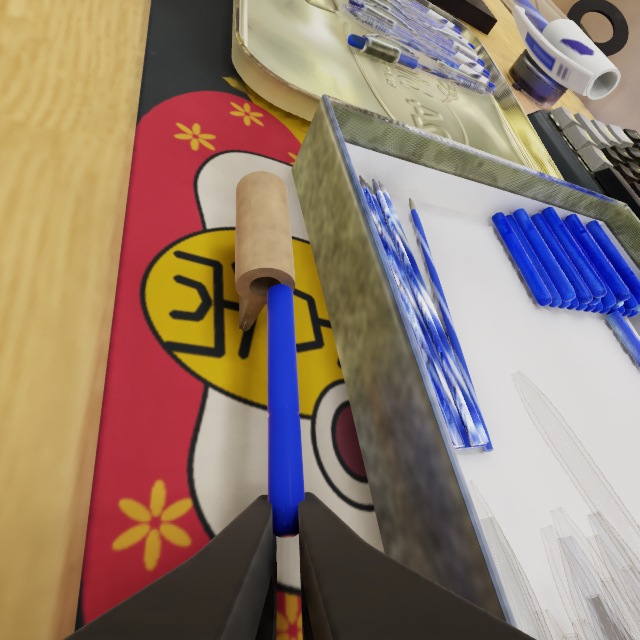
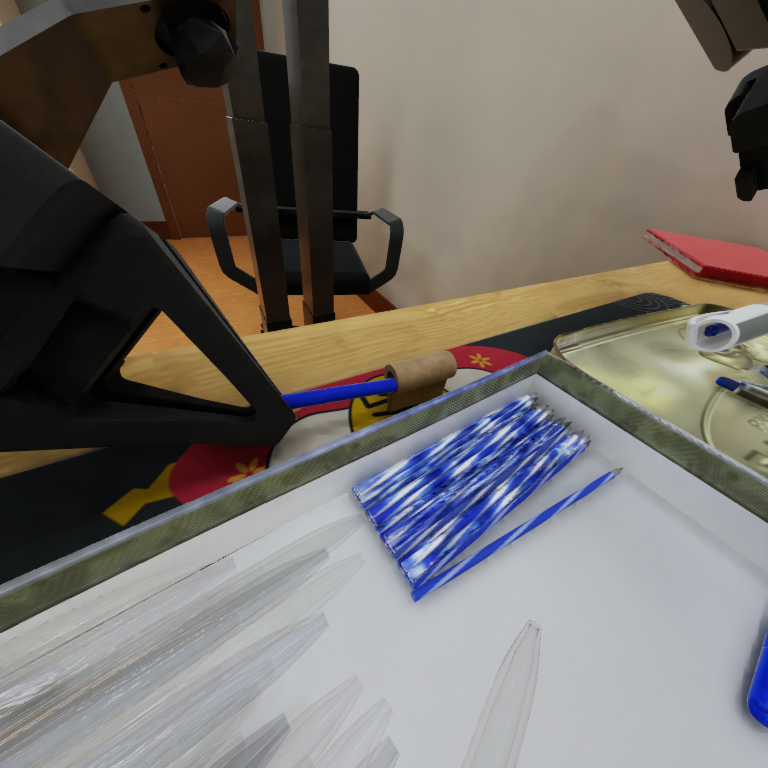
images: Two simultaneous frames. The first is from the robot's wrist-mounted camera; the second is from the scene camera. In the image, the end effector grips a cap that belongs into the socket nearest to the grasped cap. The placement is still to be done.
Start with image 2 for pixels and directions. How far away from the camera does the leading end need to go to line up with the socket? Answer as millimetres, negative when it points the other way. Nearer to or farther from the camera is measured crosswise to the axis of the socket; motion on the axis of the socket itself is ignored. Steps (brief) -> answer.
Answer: Image 2: leading end at (394, 384), socket at (391, 379)
Image 1: leading end at (280, 292), socket at (265, 286)
Let g be the gap along the axis, d the offset away from image 2's camera, and s the offset downward in image 2
s ≈ 3.0 mm
In image 2 it looks -0.7 mm out along the axis: 0.9 g + 0.43 d = -0.7
In image 1 it looks 3.5 mm across the axis (right is positive): -0.91 d + 0.41 s = 3.5
Solving: g = 0.4 mm, d = -2.5 mm
So: 2.5

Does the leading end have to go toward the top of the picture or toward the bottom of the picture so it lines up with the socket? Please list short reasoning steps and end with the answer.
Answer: Leading end at (394, 384), socket at (391, 379)
Gap along the axis ≈ 0.5 mm
Pushed straight in, it lands at (394, 384)
Its miss has a component of 6.2 px toward the bottom of the picture
Scale that way ≈ 2.05 px/mm
Offset = 6.2 / 2.05 = 3.0 mm
So: up

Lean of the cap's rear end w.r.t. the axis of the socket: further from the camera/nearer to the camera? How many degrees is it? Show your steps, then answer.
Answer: Leading end at (394, 384)
30 mm back along its center line: (333, 394)
If it were straight, that would be at (334, 400)
The difference has a component of 0.2 px nearer to the camera
At about 0.57 px/mm, that's 0.2 / 0.57 = 0.4 mm
Its rear end leans asin(0.4 / 30) = 1° that way, so its leading end points further from the camera
So: nearer, 1°
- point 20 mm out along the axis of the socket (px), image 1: (268, 357)
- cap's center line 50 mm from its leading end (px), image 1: (286, 498)
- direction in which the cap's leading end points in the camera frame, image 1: [-0.08, -0.78, 0.62]
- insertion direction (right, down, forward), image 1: [-0.10, -0.83, 0.54]
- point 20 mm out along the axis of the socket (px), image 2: (353, 389)
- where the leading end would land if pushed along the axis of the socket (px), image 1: (279, 290)
